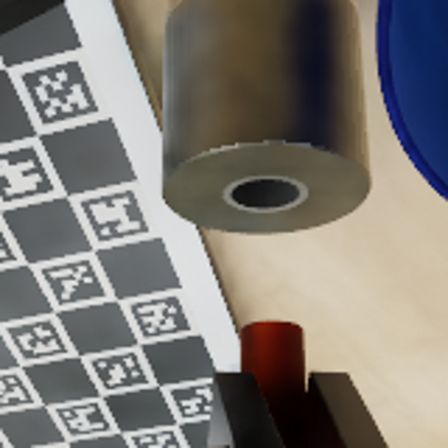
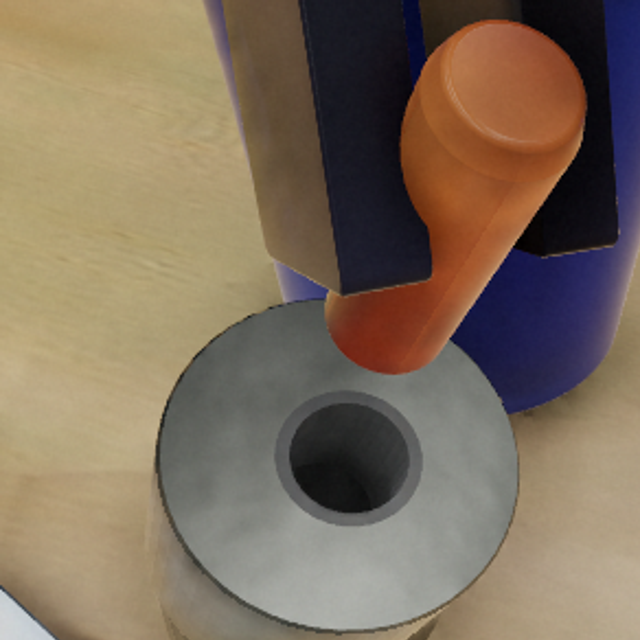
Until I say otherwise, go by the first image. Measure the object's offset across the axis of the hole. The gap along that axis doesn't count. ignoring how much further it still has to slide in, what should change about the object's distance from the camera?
make it farther
